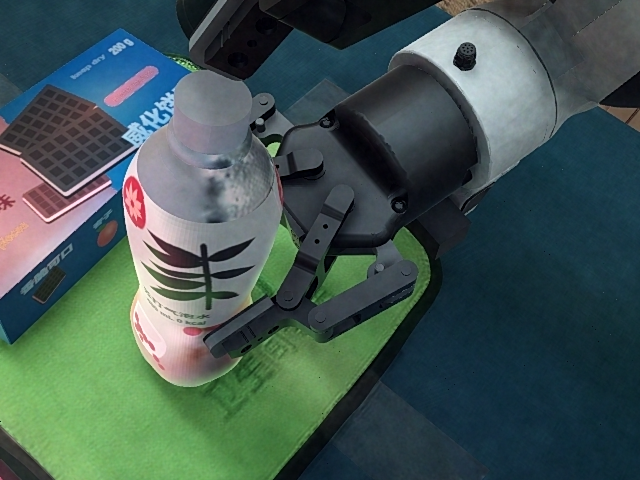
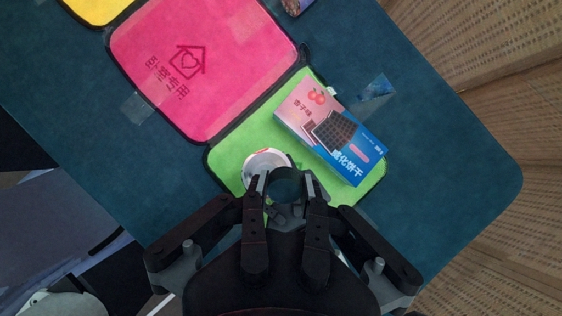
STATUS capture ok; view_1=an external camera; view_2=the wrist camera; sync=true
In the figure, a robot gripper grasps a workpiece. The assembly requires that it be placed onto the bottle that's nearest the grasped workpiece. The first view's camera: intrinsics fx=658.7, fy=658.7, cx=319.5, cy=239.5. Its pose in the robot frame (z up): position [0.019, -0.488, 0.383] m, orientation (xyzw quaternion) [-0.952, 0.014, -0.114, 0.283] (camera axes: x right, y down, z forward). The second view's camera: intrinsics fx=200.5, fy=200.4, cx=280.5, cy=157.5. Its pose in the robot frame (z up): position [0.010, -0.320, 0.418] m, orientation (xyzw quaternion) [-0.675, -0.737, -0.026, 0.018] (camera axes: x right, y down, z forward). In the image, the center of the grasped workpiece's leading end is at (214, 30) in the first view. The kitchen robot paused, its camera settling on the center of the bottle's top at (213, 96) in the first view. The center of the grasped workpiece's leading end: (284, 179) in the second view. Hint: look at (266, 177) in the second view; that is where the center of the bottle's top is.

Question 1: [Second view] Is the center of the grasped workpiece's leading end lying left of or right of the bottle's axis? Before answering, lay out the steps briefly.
Leading end at (284, 179), bottle at (266, 177)
Gap along the axis ≈ 14.1 mm
Pushed straight on, it lands at (283, 178)
Its miss has a component of 17.0 px right
Scale that way ≈ 0.99 px/mm
Offset = 17.0 / 0.99 = 17.2 mm
Answer: right
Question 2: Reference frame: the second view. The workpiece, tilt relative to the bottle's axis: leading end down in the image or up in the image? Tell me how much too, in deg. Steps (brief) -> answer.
Leading end at (284, 179)
10 mm back along its center line: (284, 186)
If it were straight, that would be at (285, 181)
The difference has a component of 5.9 px down in the image
At about 1.11 px/mm, that's 5.9 / 1.11 = 5.3 mm
Its back end leans asin(5.3 / 10) = 32° that way, so its leading end points up in the image
Answer: 32 deg up
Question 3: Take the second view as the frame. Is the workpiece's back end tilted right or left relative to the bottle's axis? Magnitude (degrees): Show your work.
Leading end at (284, 179)
10 mm back along its center line: (284, 186)
If it were straight, that would be at (285, 181)
The difference has a component of 1.1 px left
At about 1.11 px/mm, that's 1.1 / 1.11 = 1.0 mm
Its back end leans asin(1.0 / 10) = 6° that way, so its leading end points right
Answer: 6 deg left
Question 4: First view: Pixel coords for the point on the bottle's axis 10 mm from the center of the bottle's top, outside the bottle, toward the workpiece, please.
(215, 75)
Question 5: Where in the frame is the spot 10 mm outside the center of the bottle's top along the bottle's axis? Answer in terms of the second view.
(266, 178)
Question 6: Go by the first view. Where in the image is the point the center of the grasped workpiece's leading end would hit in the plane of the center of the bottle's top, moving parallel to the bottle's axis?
(211, 62)
